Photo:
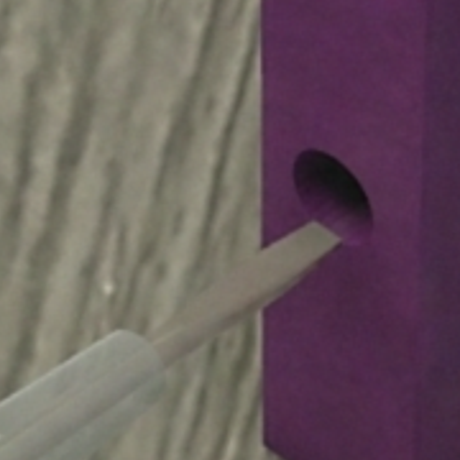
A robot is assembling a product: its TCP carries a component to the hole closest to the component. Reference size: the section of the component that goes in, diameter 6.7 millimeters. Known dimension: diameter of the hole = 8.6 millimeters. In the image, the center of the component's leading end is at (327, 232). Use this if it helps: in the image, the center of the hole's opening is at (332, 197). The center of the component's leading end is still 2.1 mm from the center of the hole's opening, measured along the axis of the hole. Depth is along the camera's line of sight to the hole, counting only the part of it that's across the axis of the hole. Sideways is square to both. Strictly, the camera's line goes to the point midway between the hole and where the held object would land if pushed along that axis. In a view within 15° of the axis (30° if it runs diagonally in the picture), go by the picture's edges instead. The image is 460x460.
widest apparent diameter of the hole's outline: 111 px
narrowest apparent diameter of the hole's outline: 60 px
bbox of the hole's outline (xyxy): [292, 149, 373, 246]
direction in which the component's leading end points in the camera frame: [0.61, -0.43, 0.67]
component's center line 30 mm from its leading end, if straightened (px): (46, 433)
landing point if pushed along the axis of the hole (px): (346, 219)
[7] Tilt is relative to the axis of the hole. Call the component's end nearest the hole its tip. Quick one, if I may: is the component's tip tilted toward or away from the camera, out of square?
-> Away
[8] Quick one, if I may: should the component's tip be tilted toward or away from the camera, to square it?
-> Toward
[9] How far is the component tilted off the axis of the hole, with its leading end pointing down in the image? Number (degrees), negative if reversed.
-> 0
